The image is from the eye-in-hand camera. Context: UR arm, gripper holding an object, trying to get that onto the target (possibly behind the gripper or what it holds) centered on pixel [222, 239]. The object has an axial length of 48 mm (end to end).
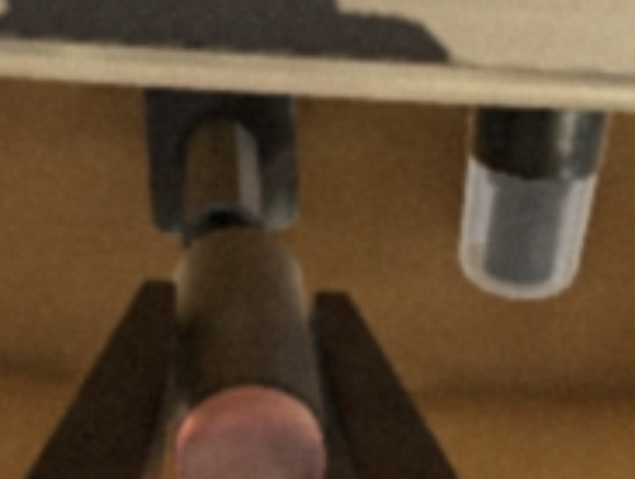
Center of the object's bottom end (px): [237, 285]
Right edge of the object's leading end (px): [301, 283]
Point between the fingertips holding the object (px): [230, 311]
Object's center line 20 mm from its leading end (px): [242, 352]
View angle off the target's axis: 23 degrees
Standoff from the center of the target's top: 24.5 mm
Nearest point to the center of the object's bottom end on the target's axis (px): [224, 310]
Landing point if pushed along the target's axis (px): [234, 216]
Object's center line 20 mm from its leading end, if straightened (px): [240, 356]
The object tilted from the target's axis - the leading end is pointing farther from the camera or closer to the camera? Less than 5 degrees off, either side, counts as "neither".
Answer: neither
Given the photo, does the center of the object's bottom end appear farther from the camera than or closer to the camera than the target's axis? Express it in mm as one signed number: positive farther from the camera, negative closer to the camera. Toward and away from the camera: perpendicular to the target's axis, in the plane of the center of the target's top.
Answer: -3.7
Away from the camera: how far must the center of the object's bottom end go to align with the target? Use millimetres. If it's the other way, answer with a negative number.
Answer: 3.7
